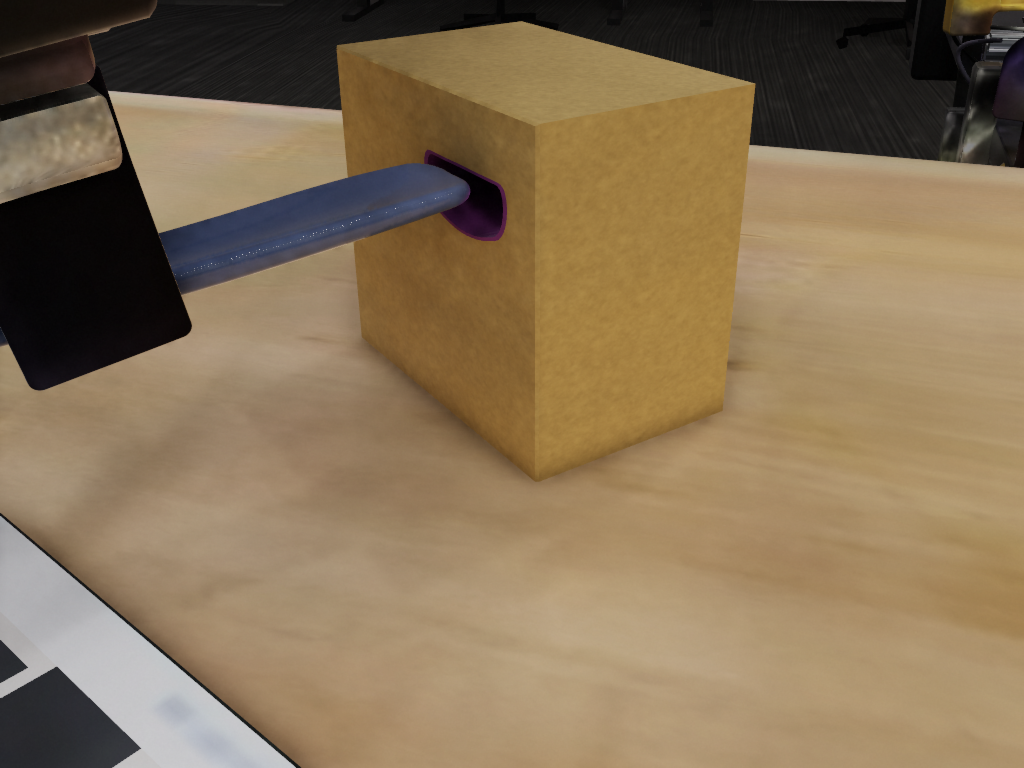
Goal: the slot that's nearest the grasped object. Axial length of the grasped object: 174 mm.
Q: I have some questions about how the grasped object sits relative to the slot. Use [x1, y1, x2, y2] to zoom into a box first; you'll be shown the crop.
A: [50, 0, 550, 500]
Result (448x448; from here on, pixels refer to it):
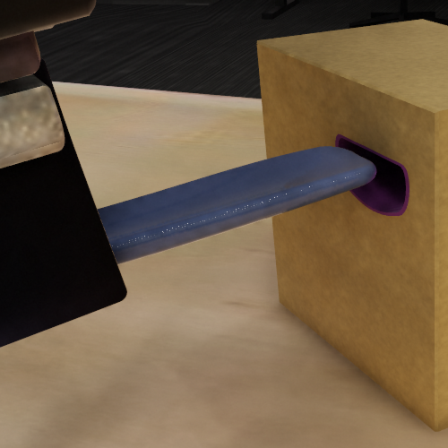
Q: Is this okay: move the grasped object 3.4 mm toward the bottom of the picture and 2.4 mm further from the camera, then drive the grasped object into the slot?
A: No. Swing the grasped object's back end 4.8 degrees toward the top of the picture and 2.7 degrees nearer to the camera, pivoting on its leading end. Then make that move, and slide it straight in.
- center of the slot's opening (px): (370, 179)
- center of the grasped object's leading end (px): (365, 161)
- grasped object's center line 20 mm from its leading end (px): (264, 193)
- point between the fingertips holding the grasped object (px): (28, 288)
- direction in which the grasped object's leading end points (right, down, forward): [0.84, -0.35, 0.42]
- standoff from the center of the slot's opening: 1.6 mm
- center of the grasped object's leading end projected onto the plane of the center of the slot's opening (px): (372, 160)
